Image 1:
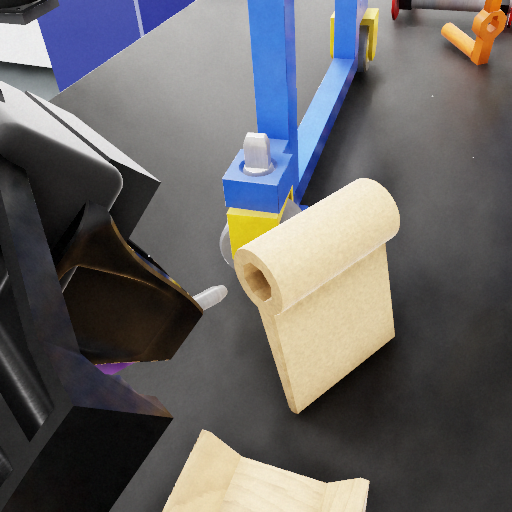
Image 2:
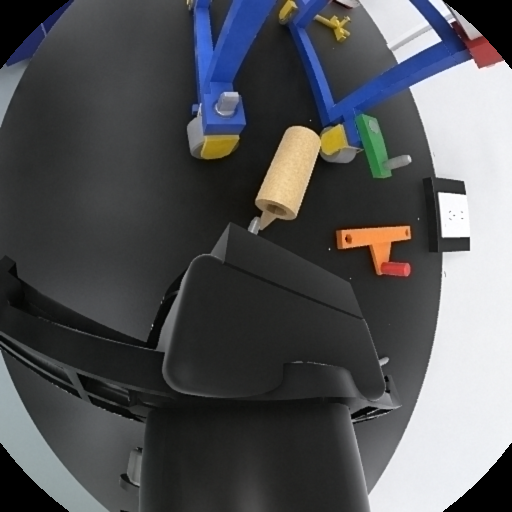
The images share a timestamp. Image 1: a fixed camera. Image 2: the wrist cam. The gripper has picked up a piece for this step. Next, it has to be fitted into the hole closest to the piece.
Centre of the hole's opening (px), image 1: (257, 282)
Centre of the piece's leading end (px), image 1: (225, 289)
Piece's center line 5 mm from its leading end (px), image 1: (213, 295)
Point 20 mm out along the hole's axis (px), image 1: (212, 310)
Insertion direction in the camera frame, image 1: [0.77, -0.46, 0.45]
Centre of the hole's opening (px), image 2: (275, 209)
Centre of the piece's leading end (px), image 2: (258, 218)
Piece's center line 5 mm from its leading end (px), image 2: (255, 225)
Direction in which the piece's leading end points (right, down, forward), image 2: [0.35, -0.92, 0.19]
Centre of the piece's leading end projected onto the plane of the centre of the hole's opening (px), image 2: (263, 205)
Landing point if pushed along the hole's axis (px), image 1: (244, 277)
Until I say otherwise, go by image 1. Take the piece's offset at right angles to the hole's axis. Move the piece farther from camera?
No
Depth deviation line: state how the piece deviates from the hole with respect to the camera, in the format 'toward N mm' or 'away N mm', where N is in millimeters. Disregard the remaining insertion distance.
away 7 mm
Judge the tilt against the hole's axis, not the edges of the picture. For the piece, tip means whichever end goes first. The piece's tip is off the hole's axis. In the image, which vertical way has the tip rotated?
Down
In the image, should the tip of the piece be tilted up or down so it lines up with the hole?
up
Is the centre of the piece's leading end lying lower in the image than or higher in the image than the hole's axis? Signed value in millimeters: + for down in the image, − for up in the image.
-4
